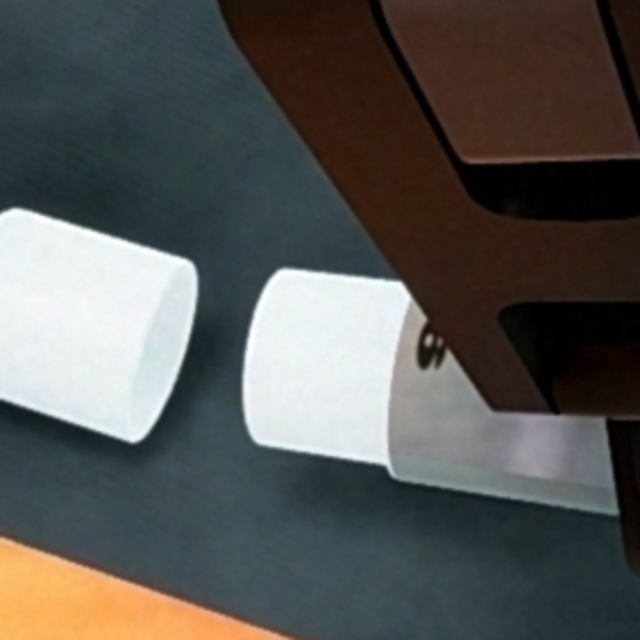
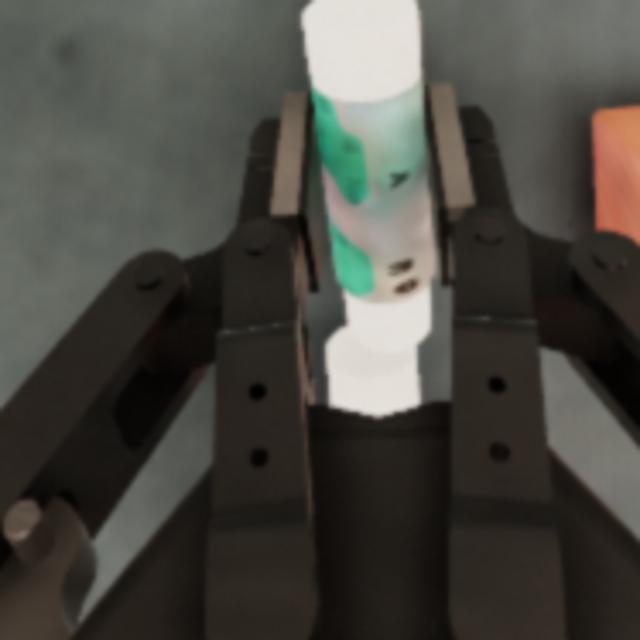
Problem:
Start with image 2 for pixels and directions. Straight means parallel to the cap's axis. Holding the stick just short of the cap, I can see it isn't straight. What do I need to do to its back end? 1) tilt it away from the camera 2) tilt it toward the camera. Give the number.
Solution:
1
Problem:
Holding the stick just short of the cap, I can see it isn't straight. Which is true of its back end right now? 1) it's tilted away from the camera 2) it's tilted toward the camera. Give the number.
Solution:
2
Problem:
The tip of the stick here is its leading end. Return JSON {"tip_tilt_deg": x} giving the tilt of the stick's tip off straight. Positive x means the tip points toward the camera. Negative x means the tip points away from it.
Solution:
{"tip_tilt_deg": -12}
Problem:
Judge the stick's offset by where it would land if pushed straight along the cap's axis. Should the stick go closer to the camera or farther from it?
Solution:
Farther
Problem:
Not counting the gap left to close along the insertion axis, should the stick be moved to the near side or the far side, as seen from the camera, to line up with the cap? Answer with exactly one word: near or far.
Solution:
far
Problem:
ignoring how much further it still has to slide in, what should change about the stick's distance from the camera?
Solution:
make it farther
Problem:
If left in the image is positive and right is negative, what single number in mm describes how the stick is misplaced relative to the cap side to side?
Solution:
-5.2 mm
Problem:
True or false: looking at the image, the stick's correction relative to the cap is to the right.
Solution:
False
